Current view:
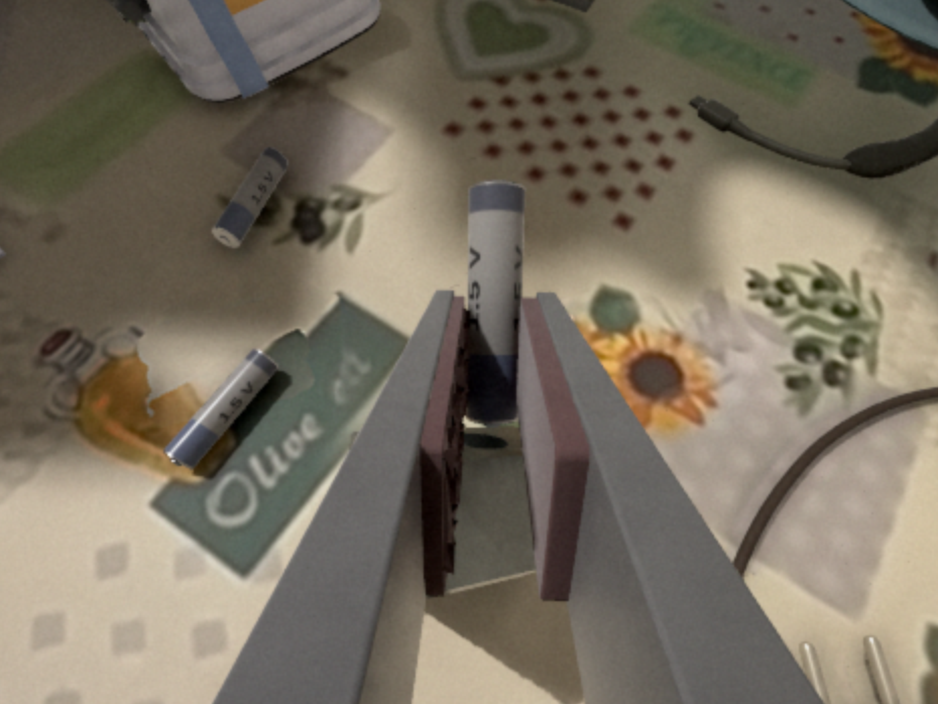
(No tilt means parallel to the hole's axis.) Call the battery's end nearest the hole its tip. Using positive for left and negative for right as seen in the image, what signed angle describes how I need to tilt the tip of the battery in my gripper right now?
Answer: 5°
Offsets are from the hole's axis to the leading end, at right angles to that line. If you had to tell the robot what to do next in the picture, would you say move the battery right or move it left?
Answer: I'd say move it left.
